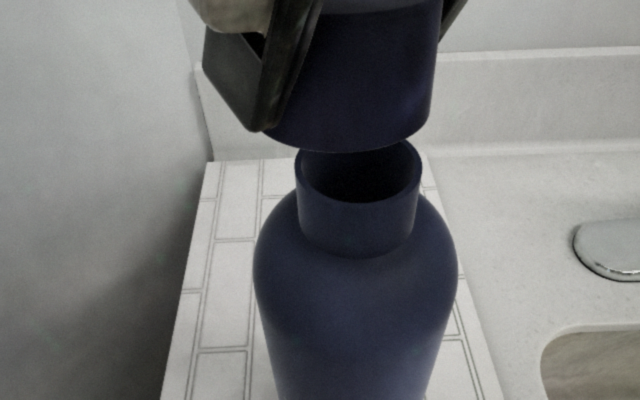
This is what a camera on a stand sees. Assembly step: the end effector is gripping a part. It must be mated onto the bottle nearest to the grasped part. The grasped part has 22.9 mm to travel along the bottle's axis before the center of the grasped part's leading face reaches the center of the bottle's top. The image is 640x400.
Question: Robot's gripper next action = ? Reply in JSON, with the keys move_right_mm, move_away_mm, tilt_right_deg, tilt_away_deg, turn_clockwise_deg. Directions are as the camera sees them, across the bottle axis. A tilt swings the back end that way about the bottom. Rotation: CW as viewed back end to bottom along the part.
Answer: {"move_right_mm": 5.0, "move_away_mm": 7.4, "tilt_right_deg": 0, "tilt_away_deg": -9, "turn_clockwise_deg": 0}
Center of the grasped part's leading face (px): (339, 109)
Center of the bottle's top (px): (357, 162)
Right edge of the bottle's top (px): (422, 163)
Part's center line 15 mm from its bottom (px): (339, 47)
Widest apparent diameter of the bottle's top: 128 px
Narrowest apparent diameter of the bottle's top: 83 px
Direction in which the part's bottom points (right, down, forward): [0.03, 0.81, 0.59]
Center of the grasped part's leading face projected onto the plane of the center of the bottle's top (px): (339, 179)
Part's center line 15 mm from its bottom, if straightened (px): (339, 52)
